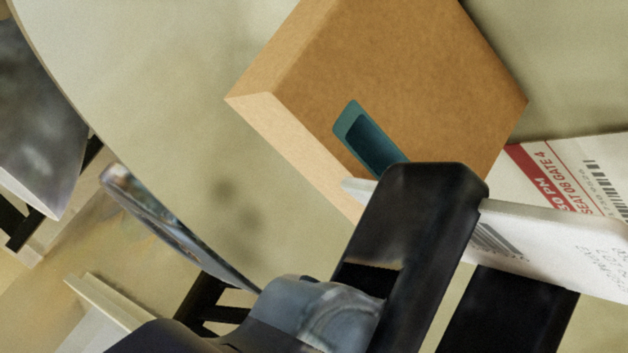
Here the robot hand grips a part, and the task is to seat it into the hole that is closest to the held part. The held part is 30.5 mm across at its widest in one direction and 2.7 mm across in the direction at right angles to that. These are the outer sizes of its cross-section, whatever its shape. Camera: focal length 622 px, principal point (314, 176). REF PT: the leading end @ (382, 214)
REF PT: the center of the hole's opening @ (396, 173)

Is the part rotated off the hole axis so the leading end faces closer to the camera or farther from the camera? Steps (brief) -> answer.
Leading end at (382, 214)
50 mm back along its center line: (569, 256)
If it were straight, that would be at (577, 238)
The difference has a component of 5.8 px closer to the camera
At about 3.6 px/mm, that's 5.8 / 3.6 = 1.6 mm
Its back end leans asin(1.6 / 50) = 2° that way, so its leading end points farther from the camera
Answer: farther

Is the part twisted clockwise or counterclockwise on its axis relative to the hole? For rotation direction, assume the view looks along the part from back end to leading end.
counterclockwise

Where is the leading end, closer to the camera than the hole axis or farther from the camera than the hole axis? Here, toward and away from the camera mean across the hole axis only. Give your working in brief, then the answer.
Leading end at (382, 214), hole at (396, 173)
Gap along the axis ≈ 5.7 mm
Pushed straight in, it lands at (367, 212)
Its miss has a component of 26.5 px closer to the camera
Scale that way ≈ 3.14 px/mm
Offset = 26.5 / 3.14 = 8.4 mm
Answer: closer

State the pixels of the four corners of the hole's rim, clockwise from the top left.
(361, 111), (444, 203), (429, 229), (342, 138)

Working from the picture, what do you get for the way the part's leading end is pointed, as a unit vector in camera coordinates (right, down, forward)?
[-0.52, -0.09, 0.85]
